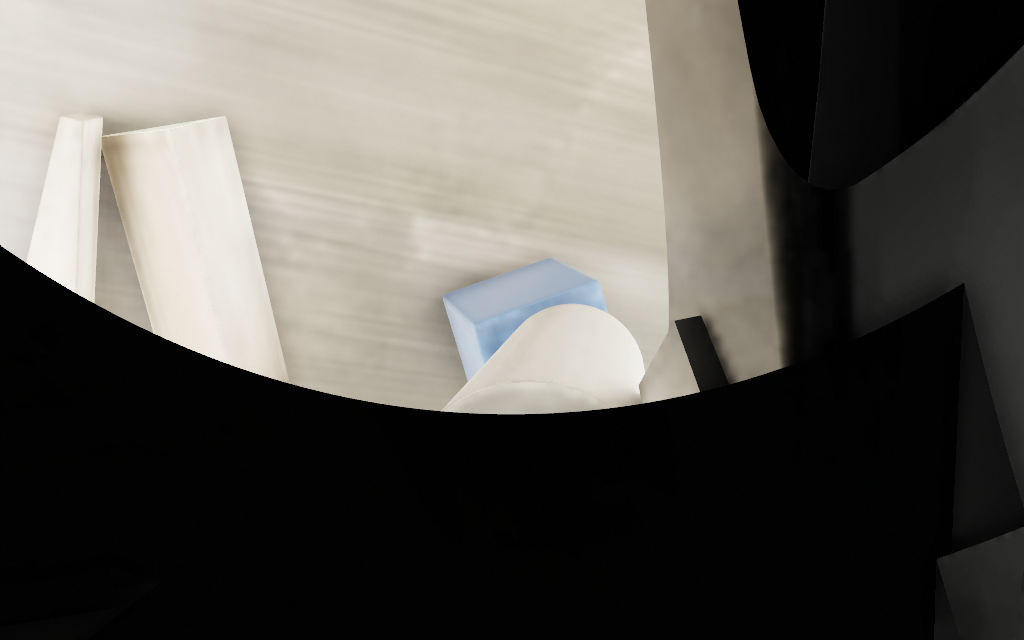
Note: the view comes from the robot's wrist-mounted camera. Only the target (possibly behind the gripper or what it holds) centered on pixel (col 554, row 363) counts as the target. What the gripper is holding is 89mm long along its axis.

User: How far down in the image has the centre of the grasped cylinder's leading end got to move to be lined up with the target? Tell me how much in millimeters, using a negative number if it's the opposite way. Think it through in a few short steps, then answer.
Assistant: Leading end at (572, 374), target at (554, 363)
Gap along the axis ≈ 9.9 mm
Pushed straight on, it lands at (555, 361)
Its miss has a component of 2.2 px up in the image
Scale that way ≈ 4.48 px/mm
Offset = 2.2 / 4.48 = 0.5 mm
=> 0.5
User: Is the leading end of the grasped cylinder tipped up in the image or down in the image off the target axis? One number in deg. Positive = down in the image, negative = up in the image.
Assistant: 8
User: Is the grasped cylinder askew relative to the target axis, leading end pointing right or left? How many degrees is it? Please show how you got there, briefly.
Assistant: Leading end at (572, 374)
30 mm back along its center line: (563, 404)
If it were straight, that would be at (634, 424)
The difference has a component of 66.0 px left
At about 5.41 px/mm, that's 66.0 / 5.41 = 12.2 mm
Its rear end leans asin(12.2 / 30) = 24° that way, so its leading end points right
=> 24° right
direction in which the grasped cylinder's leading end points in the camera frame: [0.12, -0.11, 0.99]
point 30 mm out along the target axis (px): (611, 409)
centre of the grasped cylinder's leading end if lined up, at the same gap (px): (571, 377)
